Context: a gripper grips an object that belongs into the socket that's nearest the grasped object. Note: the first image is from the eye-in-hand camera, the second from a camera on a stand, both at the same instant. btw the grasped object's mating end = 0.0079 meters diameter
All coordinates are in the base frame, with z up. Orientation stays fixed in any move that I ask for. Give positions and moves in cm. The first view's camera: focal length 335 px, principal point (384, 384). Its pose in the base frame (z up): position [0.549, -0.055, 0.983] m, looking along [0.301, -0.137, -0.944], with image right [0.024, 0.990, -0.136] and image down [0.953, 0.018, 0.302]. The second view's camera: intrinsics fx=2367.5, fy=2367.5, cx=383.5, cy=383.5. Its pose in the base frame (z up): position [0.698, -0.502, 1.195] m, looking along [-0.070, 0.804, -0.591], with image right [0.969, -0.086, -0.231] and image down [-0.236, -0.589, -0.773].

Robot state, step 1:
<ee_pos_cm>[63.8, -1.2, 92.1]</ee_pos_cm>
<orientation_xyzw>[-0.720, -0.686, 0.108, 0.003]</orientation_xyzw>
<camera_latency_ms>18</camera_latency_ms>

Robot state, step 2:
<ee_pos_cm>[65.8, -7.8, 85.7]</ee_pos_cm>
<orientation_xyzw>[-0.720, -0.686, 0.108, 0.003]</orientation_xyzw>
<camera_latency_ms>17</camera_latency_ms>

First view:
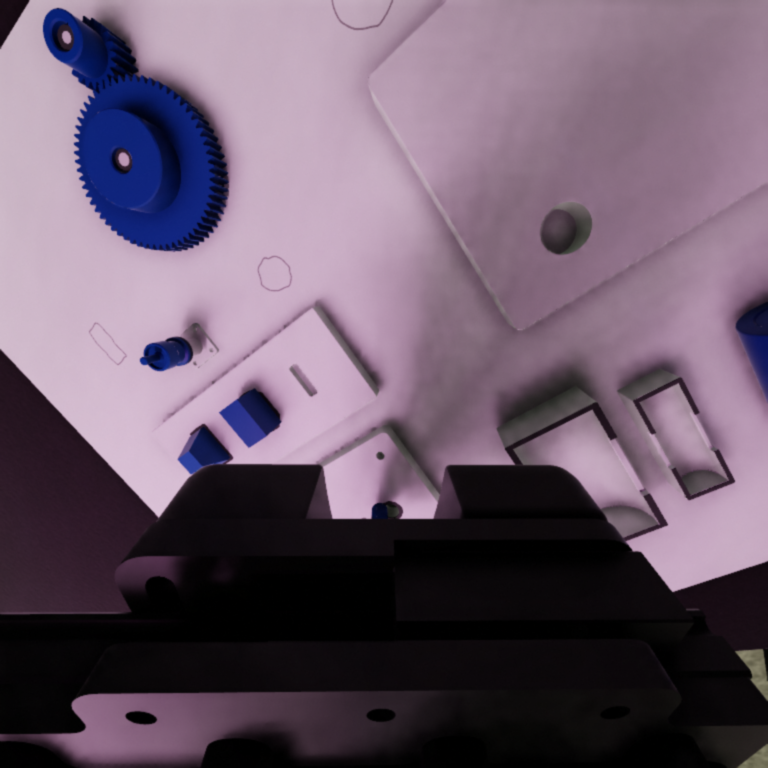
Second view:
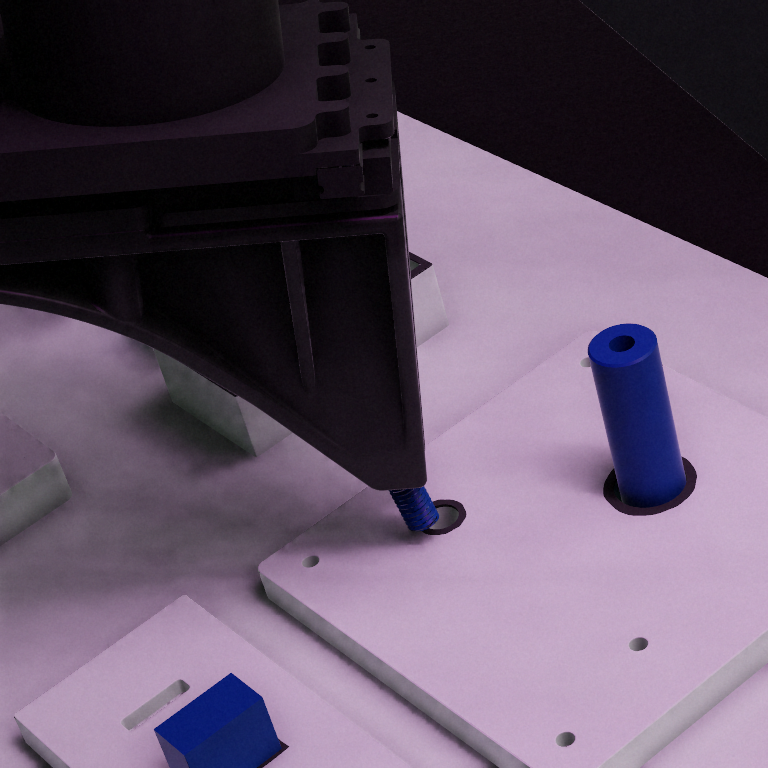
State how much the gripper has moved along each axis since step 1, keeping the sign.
[2.0, -6.6, -6.4]
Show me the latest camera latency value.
17 ms
